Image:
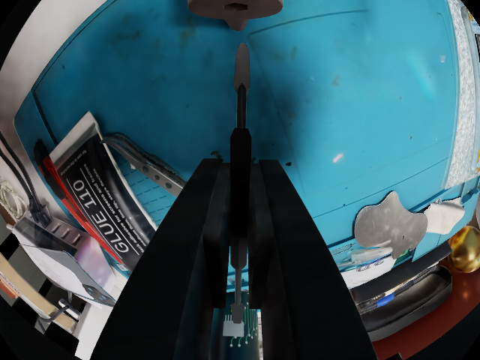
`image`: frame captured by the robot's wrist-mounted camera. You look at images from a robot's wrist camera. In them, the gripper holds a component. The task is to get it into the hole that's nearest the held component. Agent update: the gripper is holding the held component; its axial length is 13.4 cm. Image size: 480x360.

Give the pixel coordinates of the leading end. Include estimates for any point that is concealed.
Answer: [242, 42]
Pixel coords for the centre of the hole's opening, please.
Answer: [235, 7]
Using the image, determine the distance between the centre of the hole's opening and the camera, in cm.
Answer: 6.9 cm
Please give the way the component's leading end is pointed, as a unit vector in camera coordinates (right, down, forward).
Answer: [0.02, -0.95, -0.32]
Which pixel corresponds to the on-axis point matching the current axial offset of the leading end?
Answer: [235, 42]
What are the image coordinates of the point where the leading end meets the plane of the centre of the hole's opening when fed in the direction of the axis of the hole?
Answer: [242, 7]
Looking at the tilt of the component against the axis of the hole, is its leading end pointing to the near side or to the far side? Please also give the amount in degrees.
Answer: Far side, 11 degrees
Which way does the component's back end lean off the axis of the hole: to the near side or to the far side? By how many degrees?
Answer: Near side, 11 degrees
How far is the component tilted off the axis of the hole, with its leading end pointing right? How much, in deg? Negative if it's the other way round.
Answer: 1
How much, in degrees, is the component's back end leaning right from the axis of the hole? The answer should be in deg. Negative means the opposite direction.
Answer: -1
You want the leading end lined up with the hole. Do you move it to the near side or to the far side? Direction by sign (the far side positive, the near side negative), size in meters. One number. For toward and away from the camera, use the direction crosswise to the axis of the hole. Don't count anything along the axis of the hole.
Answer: -0.0004
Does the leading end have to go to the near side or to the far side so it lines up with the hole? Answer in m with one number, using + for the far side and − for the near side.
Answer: -0.0004
